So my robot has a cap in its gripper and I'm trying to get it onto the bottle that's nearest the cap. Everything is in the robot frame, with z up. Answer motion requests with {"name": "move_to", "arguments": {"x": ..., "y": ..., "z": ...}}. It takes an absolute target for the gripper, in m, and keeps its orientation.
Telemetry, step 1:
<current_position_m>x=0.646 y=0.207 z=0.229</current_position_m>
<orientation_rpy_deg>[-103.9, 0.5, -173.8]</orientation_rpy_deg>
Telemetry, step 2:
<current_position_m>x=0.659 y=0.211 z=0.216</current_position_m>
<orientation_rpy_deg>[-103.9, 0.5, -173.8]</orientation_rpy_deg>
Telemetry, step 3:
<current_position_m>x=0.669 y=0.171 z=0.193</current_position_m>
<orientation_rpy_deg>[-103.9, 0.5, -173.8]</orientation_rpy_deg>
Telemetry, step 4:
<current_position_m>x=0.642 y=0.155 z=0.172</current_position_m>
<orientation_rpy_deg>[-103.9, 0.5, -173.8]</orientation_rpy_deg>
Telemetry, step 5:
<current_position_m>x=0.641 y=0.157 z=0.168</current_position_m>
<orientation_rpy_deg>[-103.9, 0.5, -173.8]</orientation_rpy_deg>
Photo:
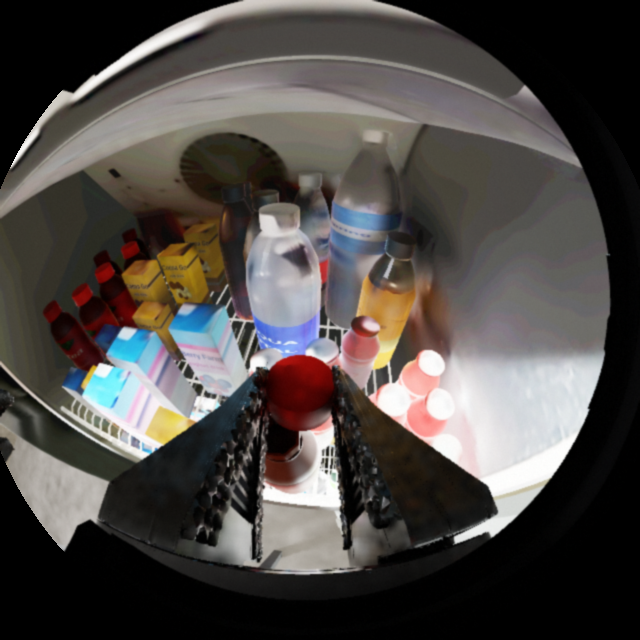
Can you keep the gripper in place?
{"name": "move_to", "arguments": {"x": 0.641, "y": 0.157, "z": 0.168}}

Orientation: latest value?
[-103.9, 0.5, -173.8]
